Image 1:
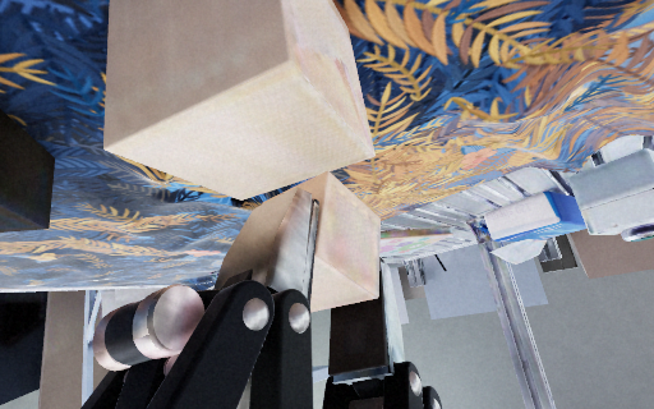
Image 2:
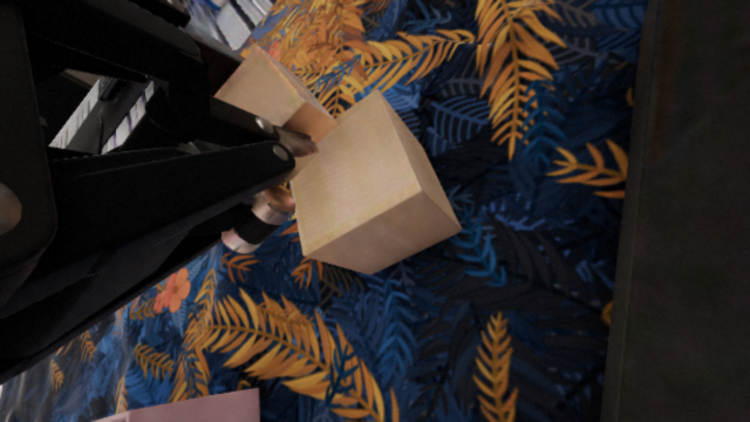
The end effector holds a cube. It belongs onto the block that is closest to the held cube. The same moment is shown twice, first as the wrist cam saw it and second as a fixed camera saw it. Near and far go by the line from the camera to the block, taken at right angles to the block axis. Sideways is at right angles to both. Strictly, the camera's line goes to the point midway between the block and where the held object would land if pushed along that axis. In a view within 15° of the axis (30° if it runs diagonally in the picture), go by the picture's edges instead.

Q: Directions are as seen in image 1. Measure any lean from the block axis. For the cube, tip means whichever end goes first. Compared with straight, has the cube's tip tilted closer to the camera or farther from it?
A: Farther from the camera.

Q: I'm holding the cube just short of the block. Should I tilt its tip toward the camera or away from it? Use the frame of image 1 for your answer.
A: Toward the camera.

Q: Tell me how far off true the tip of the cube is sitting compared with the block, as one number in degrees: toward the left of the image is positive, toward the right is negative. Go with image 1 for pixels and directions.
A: -15°

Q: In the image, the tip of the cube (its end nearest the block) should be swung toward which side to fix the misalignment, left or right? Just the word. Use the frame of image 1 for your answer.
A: left

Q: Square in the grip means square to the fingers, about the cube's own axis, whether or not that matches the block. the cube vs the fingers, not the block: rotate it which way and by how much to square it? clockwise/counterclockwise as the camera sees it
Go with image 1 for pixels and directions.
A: clockwise, 2°

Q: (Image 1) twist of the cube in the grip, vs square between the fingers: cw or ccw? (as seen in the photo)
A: ccw

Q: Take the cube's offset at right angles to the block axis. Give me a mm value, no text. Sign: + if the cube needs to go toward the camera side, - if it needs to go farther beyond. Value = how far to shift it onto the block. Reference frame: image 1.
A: 17.4

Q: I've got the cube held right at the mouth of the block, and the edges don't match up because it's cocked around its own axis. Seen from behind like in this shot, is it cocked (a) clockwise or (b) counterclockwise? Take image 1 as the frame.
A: b

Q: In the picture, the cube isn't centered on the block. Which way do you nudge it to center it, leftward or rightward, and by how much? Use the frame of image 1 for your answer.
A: Leftward, 18.5 mm
